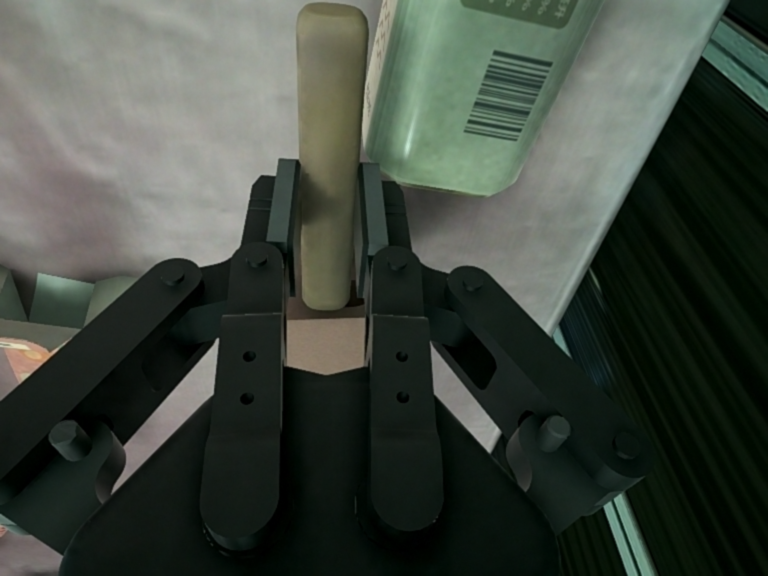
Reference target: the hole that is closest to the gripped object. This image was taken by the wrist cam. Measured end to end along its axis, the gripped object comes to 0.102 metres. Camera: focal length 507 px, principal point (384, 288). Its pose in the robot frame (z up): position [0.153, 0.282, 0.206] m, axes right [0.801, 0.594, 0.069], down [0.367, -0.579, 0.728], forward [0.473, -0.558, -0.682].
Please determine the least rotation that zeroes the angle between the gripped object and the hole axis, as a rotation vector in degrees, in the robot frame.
[0, 0, 7]

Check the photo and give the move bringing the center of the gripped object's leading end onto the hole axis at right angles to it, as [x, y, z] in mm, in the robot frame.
[6.7, 5.2, -3.0]

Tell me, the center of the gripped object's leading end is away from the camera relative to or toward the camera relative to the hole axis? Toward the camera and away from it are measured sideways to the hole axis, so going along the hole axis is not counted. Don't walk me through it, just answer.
Toward

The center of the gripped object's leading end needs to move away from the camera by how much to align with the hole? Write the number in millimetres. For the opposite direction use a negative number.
2.2

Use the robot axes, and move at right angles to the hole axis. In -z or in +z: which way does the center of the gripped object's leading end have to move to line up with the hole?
-z

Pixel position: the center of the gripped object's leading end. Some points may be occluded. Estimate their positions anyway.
(326, 298)

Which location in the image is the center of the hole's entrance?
(348, 293)

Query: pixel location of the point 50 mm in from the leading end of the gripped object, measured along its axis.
(328, 190)

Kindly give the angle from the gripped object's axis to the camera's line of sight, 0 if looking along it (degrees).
42.5°

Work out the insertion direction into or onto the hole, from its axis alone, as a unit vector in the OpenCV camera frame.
[0.02, 0.68, 0.73]

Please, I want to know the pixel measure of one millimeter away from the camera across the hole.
1.9

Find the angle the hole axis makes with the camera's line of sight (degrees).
42.7°

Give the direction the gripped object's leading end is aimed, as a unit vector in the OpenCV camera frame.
[-0.10, 0.69, 0.72]

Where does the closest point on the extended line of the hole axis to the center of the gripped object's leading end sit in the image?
(347, 291)

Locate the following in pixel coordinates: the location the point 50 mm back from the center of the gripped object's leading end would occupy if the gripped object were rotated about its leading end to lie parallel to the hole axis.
(309, 191)

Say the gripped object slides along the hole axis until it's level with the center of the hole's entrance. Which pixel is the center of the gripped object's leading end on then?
(326, 300)
